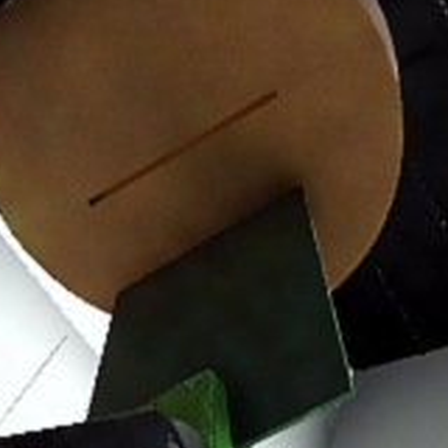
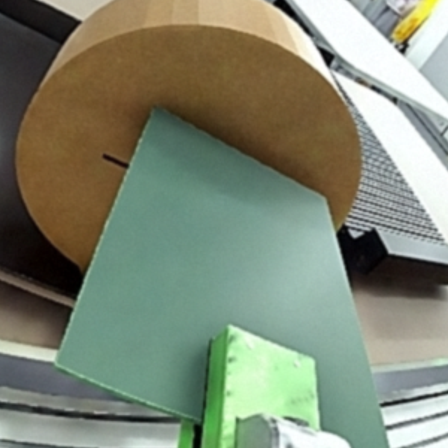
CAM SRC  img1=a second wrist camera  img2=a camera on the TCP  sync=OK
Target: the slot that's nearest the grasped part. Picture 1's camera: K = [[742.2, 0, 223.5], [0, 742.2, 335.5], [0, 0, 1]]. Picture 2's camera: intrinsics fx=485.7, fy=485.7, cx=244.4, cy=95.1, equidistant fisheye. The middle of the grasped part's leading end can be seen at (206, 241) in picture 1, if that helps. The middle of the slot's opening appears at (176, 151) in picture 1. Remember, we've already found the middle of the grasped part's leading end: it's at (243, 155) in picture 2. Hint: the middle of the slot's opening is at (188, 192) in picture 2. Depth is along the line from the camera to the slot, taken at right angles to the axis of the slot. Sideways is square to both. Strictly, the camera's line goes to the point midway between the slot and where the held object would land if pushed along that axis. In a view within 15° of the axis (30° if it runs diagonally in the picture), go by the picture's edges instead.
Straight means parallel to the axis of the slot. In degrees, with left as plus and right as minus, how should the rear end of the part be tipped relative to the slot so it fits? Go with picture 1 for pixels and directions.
+8°
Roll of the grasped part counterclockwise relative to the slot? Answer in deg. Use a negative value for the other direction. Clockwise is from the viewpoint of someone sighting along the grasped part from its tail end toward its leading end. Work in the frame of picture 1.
0
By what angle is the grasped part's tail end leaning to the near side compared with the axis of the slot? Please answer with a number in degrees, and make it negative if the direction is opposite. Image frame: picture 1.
5
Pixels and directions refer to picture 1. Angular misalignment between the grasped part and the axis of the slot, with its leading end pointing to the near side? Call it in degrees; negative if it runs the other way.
-5
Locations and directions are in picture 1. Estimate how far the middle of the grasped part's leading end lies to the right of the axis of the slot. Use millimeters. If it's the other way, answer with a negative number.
24.0
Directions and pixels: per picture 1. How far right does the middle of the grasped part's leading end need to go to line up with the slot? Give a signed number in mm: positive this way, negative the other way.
-24.0
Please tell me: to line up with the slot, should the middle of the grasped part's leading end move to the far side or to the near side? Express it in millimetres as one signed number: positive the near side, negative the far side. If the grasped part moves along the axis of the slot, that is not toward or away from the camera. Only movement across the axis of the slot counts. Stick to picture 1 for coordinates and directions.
22.4
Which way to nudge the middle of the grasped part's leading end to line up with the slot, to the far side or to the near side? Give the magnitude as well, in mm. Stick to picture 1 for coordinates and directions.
near side, 22.4 mm
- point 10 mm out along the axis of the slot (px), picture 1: (170, 161)
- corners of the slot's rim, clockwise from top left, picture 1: (87, 201), (274, 89), (278, 95), (91, 206)
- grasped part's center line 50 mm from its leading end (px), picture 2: (244, 232)
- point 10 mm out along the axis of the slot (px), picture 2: (188, 208)
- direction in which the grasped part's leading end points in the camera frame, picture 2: [-0.01, -0.36, 0.93]
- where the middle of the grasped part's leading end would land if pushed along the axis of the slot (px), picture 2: (242, 146)
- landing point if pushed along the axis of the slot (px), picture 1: (209, 234)
